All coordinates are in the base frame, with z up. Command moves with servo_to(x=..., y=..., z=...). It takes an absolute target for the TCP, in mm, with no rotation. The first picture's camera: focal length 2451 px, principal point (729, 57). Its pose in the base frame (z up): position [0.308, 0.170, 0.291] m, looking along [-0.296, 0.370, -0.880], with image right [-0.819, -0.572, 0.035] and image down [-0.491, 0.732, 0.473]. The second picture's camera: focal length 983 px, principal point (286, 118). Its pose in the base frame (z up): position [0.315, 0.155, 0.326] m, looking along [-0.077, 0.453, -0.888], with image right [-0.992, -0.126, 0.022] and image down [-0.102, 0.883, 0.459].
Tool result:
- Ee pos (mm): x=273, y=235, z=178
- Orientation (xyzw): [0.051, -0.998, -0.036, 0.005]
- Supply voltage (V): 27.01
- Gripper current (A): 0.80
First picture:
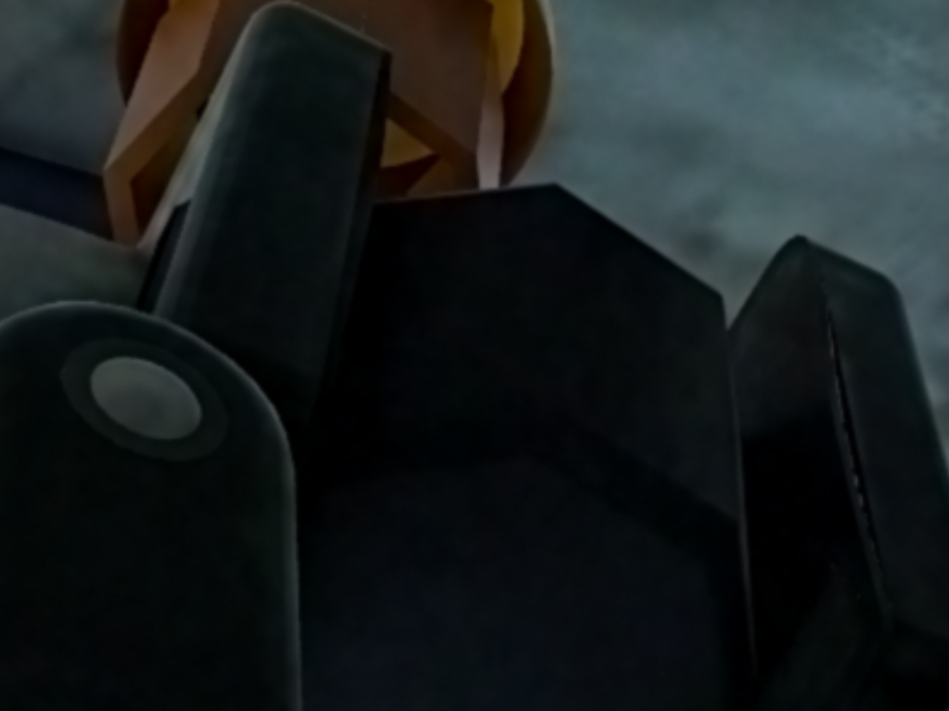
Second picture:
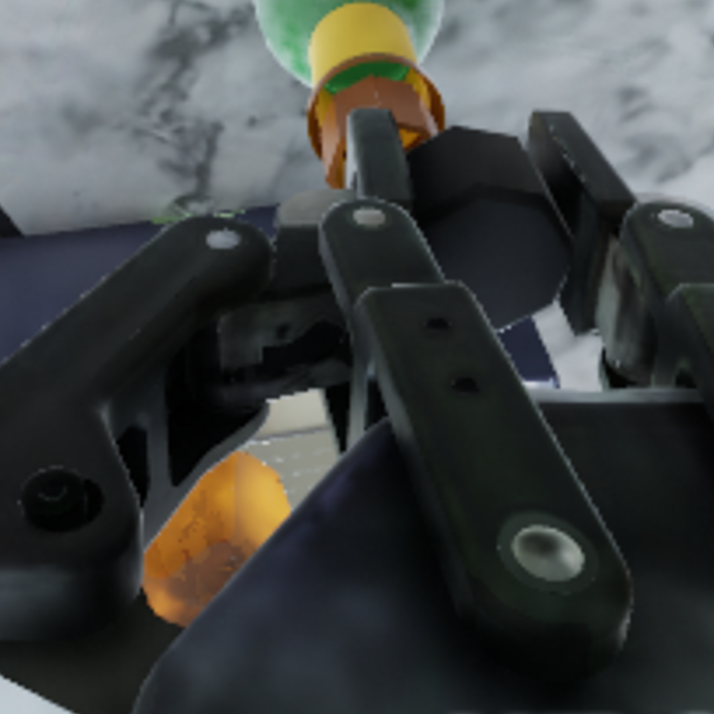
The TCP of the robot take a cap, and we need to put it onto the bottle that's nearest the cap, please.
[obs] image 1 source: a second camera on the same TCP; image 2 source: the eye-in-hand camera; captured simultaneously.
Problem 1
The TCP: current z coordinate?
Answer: 178
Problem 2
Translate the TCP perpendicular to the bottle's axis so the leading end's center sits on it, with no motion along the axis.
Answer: servo_to(x=283, y=240, z=178)
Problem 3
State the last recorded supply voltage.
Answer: 27.01 V
